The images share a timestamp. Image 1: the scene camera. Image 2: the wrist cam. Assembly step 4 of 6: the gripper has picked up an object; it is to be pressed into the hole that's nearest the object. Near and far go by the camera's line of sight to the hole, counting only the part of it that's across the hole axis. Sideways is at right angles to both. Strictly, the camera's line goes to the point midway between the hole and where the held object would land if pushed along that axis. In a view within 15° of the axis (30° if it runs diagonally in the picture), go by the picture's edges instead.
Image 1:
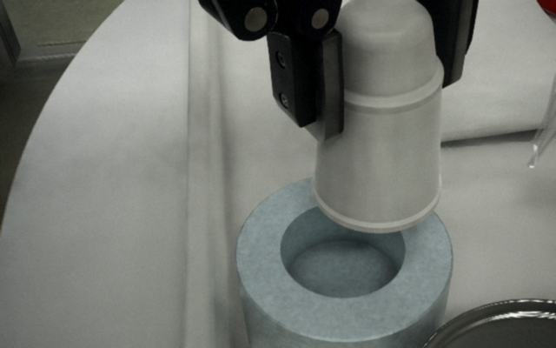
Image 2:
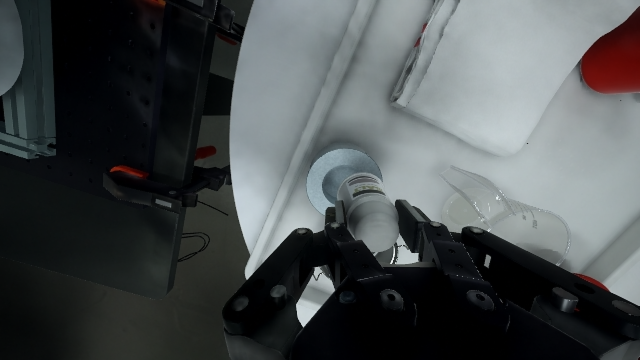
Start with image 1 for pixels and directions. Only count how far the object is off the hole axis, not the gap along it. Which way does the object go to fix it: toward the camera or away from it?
Toward the camera, 8 mm.

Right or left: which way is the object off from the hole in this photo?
It's off to the right.

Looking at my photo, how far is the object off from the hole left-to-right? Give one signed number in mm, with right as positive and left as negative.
+12 mm

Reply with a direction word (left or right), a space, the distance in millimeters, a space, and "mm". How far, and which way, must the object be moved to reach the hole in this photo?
left 12 mm
